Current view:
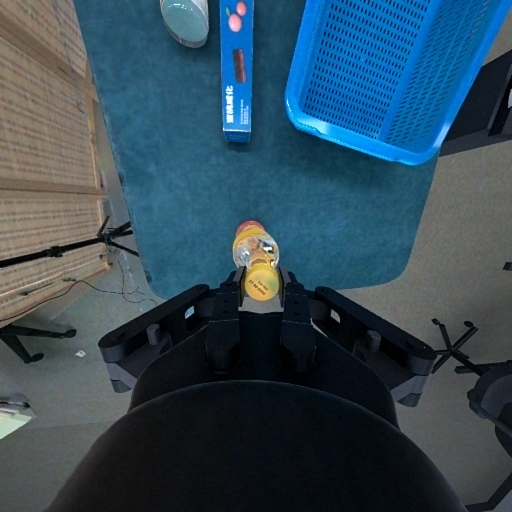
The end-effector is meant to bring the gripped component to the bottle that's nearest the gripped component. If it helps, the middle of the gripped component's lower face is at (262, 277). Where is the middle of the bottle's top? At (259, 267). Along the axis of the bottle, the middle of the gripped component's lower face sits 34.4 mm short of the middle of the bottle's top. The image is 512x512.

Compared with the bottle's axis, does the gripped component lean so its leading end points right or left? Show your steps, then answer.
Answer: Leading end at (262, 277)
10 mm back along its center line: (261, 282)
If it were straight, that would be at (263, 282)
The difference has a component of 1.3 px left
At about 1.12 px/mm, that's 1.3 / 1.12 = 1.2 mm
Its rear end leans asin(1.2 / 10) = 7° that way, so its leading end points right
=> right
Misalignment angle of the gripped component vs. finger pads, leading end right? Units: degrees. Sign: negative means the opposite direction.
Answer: 0
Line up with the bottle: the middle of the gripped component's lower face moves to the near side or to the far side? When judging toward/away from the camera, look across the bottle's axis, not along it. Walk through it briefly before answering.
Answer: Leading end at (262, 277), bottle at (259, 267)
Gap along the axis ≈ 34.4 mm
Pushed straight on, it lands at (258, 264)
Its miss has a component of 2.4 px to the near side
Scale that way ≈ 0.81 px/mm
Offset = 2.4 / 0.81 = 3.0 mm
=> far side
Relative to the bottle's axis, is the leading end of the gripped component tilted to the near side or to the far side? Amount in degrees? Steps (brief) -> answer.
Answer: Leading end at (262, 277)
10 mm back along its center line: (261, 282)
If it were straight, that would be at (263, 282)
The difference has a component of 0.3 px to the near side
At about 1.01 px/mm, that's 0.3 / 1.01 = 0.3 mm
Its rear end leans asin(0.3 / 10) = 2° that way, so its leading end points to the far side
=> far side, 2°
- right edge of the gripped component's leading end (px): (277, 274)
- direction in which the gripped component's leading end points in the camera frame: [0.05, -0.30, 0.95]
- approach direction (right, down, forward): [-0.07, -0.30, 0.95]
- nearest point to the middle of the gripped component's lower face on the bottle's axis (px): (262, 280)
